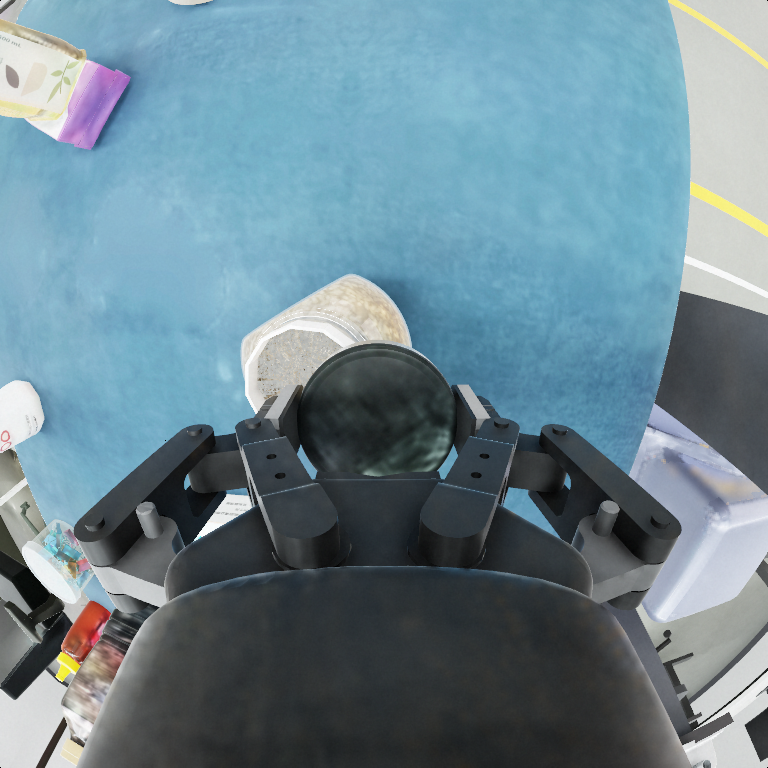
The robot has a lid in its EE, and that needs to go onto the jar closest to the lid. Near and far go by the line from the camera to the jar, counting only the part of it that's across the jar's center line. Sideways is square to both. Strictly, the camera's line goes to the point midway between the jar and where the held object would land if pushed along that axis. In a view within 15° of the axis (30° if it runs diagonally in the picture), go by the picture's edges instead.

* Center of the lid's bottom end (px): x=377, y=414
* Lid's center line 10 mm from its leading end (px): x=377, y=421
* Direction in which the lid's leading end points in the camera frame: [-0.02, -0.22, 0.98]
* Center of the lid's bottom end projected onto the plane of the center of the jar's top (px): x=377, y=408
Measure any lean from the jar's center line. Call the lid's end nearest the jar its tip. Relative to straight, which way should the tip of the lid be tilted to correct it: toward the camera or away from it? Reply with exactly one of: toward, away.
toward
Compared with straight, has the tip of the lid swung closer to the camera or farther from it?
farther
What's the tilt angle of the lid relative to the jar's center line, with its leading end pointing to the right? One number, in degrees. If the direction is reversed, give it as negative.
-1
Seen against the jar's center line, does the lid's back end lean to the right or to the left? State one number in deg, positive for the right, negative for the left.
1
